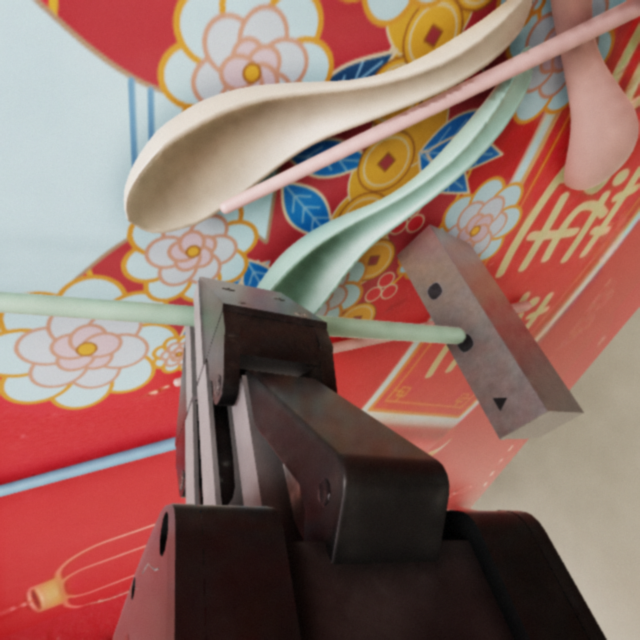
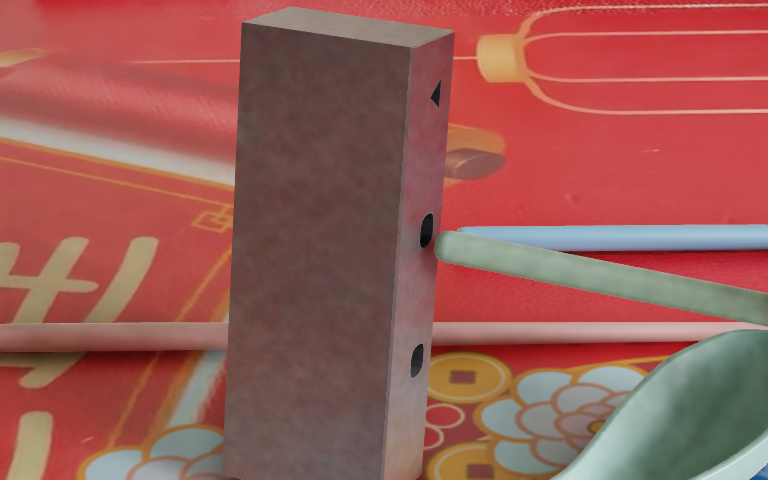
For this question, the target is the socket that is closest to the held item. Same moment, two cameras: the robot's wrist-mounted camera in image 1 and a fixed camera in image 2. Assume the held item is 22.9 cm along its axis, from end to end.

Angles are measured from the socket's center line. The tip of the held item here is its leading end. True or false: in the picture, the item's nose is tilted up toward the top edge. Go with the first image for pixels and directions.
True

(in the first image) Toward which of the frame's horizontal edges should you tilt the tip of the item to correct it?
Toward the bottom edge

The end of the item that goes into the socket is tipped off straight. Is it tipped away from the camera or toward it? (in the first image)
toward

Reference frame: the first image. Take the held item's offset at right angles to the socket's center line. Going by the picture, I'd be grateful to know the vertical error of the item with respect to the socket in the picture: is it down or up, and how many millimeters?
Up, 2.4 mm
